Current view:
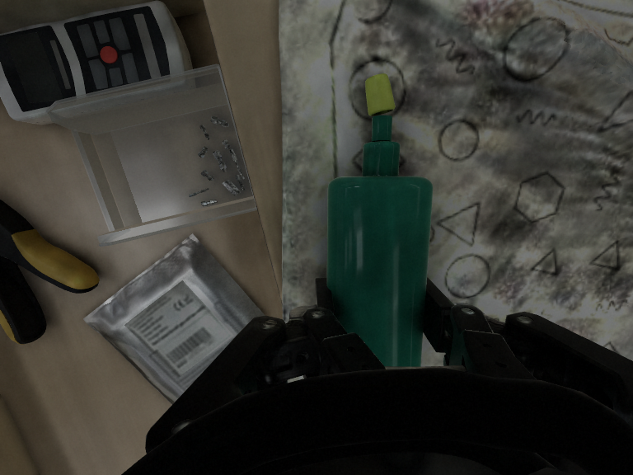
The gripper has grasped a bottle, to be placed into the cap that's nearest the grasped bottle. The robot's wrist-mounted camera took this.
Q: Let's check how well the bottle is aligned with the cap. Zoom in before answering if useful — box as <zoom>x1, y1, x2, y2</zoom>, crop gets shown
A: <zoom>340, 90, 440, 190</zoom>
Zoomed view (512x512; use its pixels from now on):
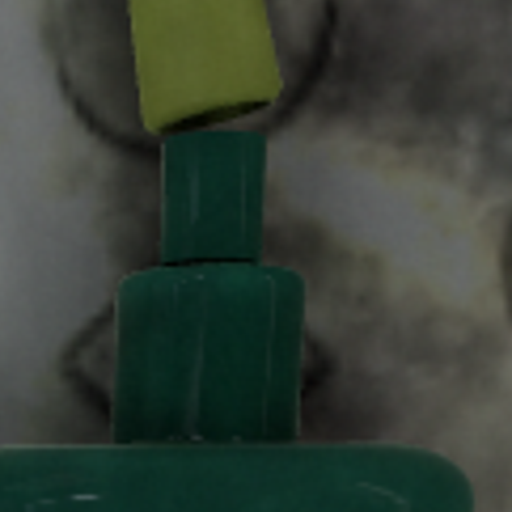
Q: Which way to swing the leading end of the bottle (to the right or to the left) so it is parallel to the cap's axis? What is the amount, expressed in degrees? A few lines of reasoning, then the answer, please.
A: Leading end at [214, 140]
20 mm back along its center line: [206, 382]
If it were straight, that would be at [253, 377]
The difference has a component of 47.6 px to the left
At about 11.85 px/mm, that's 47.6 / 11.85 = 4.0 mm
Its rear end leans asin(4.0 / 20) = 12° that way, so its leading end points to the right
=> Left, 12 deg
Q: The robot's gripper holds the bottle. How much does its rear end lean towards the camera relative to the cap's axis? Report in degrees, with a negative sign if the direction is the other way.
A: 4
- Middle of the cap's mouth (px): [213, 116]
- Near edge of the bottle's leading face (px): [214, 130]
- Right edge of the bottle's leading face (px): [267, 137]
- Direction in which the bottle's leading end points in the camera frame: [0.00, -0.98, -0.19]
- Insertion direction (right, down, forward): [-0.21, -0.95, -0.21]
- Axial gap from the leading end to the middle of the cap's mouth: 2.2 mm
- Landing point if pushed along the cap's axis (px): [210, 113]
